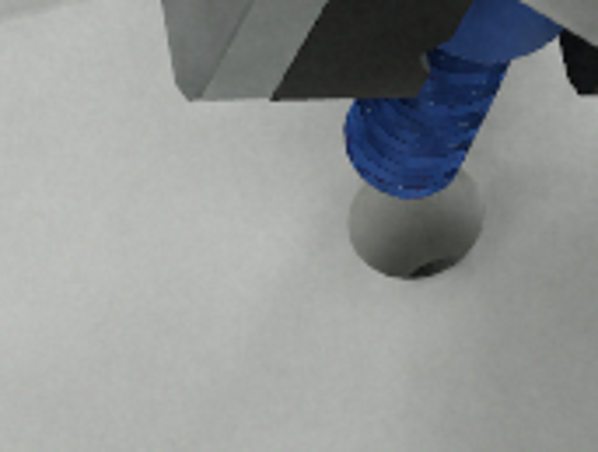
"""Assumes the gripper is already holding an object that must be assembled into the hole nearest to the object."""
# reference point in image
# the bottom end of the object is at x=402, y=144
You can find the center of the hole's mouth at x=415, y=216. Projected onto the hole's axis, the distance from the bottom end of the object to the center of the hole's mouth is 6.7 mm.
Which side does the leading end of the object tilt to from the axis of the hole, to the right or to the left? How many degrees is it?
left, 23°
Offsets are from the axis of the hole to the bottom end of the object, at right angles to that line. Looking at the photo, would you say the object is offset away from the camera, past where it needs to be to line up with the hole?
Yes
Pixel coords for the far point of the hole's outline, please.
x=395, y=160
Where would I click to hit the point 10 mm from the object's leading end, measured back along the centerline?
x=436, y=64
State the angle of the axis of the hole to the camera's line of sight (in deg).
30°
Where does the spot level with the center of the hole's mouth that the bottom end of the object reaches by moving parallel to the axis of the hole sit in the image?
x=420, y=193
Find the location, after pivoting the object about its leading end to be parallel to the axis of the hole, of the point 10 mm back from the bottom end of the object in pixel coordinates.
x=374, y=69
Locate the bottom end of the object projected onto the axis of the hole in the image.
x=397, y=167
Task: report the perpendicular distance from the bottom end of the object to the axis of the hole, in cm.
0.17 cm
